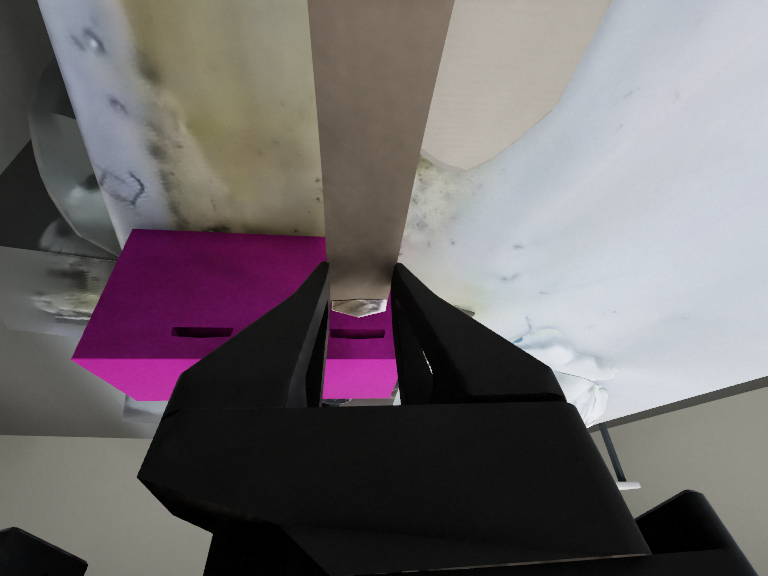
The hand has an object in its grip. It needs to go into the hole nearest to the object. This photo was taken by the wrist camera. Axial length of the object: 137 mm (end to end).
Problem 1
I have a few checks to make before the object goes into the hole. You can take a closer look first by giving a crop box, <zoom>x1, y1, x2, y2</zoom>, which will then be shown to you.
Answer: <zoom>240, 170, 490, 420</zoom>
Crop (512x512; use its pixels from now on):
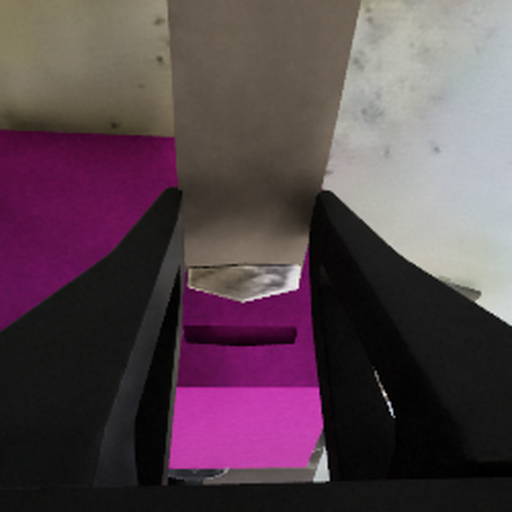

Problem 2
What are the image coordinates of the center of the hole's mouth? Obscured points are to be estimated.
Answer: (240, 336)

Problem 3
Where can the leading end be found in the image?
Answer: (242, 298)

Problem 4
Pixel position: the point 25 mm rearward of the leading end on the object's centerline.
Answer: (246, 242)

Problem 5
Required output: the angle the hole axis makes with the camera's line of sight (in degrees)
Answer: 26.4 degrees

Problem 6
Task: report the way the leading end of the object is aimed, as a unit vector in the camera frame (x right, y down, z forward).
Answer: [-0.09, 0.51, 0.86]

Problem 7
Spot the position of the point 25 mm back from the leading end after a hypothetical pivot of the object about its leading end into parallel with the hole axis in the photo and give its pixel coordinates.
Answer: (249, 236)

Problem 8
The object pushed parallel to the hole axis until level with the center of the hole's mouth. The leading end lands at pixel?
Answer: (239, 326)

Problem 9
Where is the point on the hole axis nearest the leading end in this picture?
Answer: (243, 308)

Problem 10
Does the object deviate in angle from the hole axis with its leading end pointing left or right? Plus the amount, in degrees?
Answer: Right, 0.9 degrees

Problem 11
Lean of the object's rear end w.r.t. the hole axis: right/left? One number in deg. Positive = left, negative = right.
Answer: 0.9

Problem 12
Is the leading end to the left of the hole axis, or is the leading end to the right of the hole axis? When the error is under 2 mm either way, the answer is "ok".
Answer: ok

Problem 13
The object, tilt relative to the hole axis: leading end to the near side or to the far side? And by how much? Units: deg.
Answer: Far side, 3.1 degrees

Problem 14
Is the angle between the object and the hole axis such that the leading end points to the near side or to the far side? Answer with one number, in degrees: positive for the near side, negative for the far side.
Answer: -3.1

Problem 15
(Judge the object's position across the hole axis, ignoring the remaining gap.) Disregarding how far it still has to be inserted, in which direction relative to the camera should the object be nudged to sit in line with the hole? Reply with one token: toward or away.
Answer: toward

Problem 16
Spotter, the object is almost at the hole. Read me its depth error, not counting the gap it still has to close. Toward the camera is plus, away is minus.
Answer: -2.6 mm
